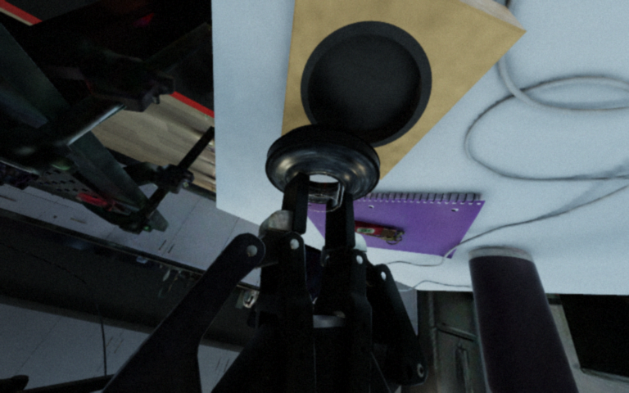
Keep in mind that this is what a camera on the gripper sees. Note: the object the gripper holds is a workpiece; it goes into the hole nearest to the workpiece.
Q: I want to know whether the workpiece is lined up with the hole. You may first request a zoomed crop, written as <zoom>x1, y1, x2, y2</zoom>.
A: <zoom>260, 0, 560, 300</zoom>
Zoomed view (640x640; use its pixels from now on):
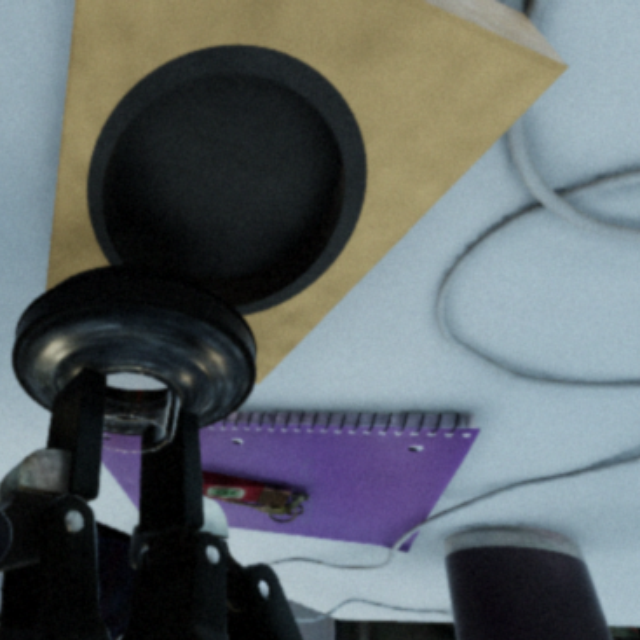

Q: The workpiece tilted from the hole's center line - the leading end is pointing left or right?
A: Left

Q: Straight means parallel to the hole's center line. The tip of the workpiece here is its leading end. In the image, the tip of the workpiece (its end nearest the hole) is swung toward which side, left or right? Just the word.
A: left

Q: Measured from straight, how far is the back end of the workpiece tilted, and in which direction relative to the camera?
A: 3.6°, away from the camera

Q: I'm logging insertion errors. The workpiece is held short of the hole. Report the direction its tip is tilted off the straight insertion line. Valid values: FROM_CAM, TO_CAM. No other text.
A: TO_CAM

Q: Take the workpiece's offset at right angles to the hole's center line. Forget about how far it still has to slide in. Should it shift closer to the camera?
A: Yes

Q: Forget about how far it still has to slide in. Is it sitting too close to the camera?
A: No

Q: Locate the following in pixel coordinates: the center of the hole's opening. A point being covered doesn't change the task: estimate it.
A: [212, 217]

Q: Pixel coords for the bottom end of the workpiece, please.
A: [134, 346]

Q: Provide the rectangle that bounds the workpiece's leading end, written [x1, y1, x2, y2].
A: [32, 264, 241, 398]

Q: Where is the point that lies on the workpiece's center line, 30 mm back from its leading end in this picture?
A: [127, 425]

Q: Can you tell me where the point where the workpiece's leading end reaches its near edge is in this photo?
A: [152, 265]

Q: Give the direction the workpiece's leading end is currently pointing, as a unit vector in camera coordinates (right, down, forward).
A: [0.09, -0.88, 0.46]

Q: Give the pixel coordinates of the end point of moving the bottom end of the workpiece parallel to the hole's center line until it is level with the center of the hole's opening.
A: [159, 267]

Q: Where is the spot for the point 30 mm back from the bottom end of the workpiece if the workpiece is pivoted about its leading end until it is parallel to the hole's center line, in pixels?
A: [111, 418]
